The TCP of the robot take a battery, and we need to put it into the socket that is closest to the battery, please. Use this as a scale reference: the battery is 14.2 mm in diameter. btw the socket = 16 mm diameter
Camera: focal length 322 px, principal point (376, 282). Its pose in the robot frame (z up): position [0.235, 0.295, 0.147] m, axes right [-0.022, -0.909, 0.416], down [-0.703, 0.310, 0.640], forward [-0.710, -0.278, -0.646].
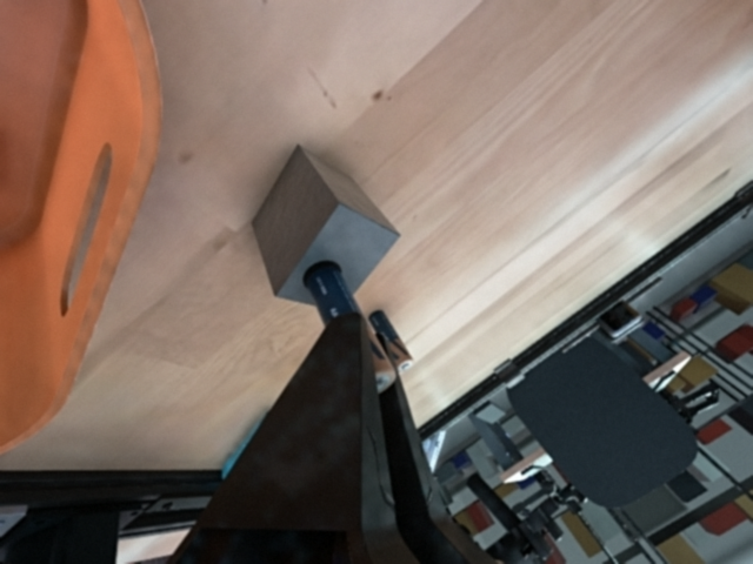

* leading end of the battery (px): (324, 280)
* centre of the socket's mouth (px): (322, 276)
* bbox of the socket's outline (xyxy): [302, 260, 341, 291]
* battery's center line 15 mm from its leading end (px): (337, 306)
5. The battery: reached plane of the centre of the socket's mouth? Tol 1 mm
yes
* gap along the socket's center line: 0.6 mm
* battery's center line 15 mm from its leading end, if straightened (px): (337, 306)
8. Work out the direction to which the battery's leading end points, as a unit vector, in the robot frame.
[0.00, 0.00, -1.00]
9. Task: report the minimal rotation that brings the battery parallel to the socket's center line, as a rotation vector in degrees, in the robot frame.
[0, 0, 0]
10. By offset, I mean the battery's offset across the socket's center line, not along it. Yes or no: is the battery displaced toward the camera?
No
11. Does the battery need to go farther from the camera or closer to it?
Closer to the camera, by 1.8 mm.
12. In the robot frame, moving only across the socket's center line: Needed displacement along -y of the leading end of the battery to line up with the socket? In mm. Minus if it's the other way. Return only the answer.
-0.3
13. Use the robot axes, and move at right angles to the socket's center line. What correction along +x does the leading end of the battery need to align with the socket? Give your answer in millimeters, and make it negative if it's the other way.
1.7
